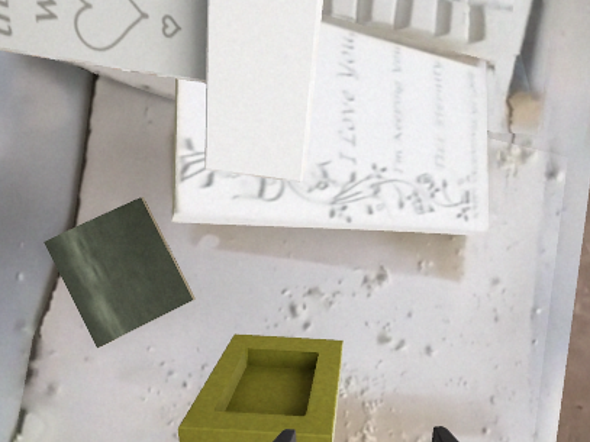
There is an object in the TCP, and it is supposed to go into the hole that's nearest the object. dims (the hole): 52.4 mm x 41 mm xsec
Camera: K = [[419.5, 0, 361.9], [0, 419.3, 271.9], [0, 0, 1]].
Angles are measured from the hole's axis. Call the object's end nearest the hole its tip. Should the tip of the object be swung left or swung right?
It should be swung right.

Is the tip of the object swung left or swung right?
It's swung left.

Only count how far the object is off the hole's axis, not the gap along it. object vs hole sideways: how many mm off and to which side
2.0 mm, left

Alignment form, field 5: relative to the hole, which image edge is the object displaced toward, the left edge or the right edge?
Left edge

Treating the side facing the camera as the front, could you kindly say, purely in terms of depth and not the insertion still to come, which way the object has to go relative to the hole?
Toward the front

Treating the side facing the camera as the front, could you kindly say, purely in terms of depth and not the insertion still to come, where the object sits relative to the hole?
Behind it

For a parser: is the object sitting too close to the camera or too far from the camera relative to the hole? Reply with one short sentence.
It is too far from the camera.
